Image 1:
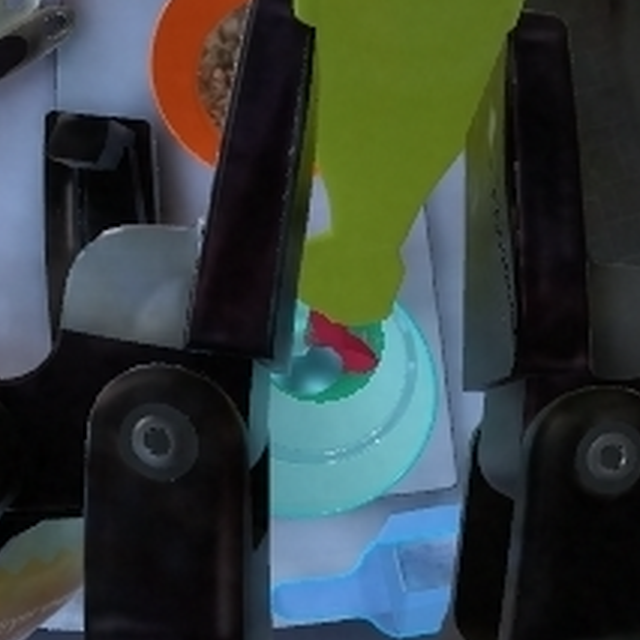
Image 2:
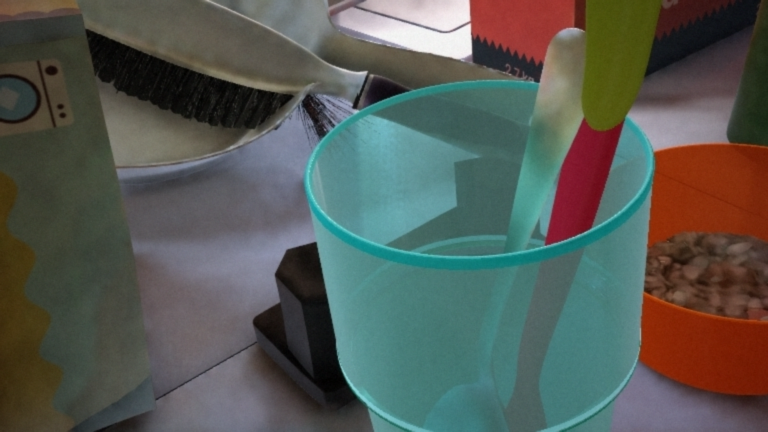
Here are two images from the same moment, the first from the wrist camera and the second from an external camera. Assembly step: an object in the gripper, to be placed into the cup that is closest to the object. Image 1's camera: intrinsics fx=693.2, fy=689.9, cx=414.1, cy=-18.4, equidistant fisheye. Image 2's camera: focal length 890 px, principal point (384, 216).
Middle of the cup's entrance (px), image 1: (295, 392)
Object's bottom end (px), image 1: (353, 324)
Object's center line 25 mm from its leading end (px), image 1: (358, 306)
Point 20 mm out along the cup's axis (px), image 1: (289, 405)
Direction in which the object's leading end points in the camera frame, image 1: [-0.13, 0.64, 0.76]
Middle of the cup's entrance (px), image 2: (475, 156)
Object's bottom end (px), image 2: (594, 129)
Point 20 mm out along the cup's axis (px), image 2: (470, 83)
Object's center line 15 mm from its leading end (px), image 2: (612, 70)
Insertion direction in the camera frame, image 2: [0.10, 0.83, 0.55]
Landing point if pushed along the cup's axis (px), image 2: (593, 151)
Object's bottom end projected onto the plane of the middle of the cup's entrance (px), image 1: (353, 322)
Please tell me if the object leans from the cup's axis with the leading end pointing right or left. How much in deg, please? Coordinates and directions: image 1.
3 degrees left
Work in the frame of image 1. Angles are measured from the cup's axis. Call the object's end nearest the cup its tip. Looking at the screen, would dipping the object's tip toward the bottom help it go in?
No
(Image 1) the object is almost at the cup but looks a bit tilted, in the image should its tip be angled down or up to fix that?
its tip should be angled up.
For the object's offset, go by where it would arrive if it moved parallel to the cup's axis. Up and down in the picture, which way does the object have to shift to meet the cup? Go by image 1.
Down
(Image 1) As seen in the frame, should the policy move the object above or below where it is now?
Below
